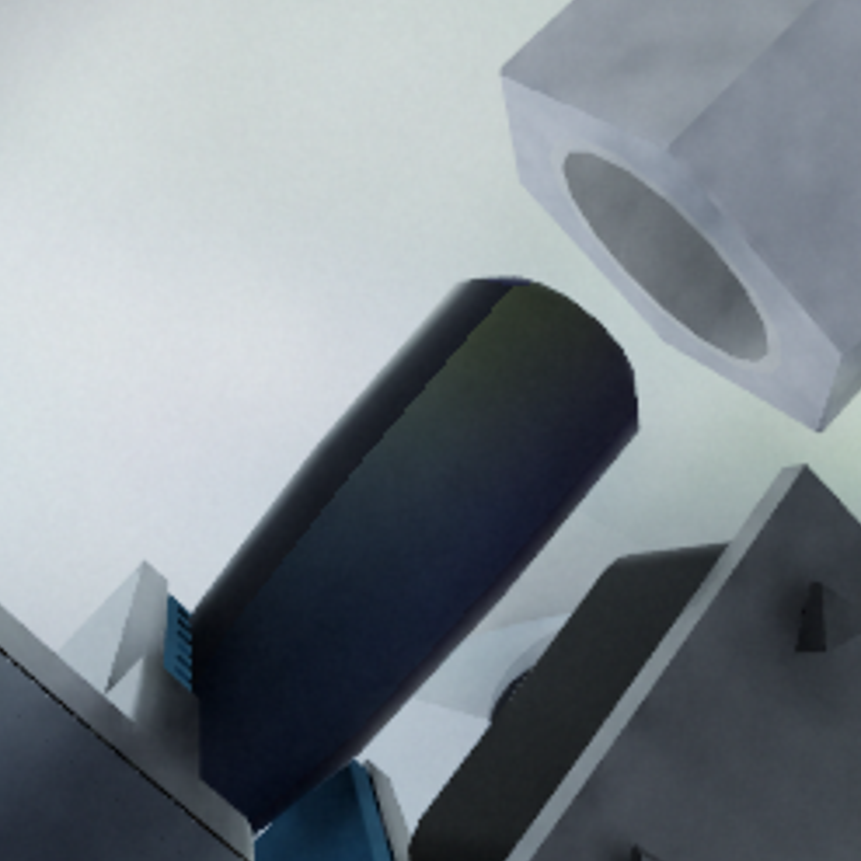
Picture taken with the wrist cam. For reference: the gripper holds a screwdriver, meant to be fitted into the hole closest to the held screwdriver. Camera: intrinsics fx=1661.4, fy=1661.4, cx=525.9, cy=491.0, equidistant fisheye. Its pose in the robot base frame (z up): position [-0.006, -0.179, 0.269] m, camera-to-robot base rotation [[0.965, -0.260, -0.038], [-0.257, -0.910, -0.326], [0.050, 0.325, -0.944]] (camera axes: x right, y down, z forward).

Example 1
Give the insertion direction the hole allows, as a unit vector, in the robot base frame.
[0.84, 0.43, -0.32]
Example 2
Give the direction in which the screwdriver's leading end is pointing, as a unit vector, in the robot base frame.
[0.75, 0.41, -0.53]
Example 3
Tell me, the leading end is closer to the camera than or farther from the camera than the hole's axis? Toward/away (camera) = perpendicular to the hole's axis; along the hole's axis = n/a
farther
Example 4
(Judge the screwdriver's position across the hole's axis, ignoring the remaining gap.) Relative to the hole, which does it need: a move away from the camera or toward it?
toward
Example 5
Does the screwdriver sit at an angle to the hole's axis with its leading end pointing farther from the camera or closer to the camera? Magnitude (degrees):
farther, 12.5 degrees
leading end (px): (567, 339)
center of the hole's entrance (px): (665, 259)
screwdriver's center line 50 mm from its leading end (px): (297, 669)
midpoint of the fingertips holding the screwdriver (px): (217, 727)
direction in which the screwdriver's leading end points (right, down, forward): [0.59, -0.73, 0.34]
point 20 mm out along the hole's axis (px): (547, 380)
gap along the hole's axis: 14 mm
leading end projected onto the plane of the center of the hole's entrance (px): (647, 258)
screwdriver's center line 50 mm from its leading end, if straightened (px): (267, 651)
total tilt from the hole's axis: 13.2 degrees
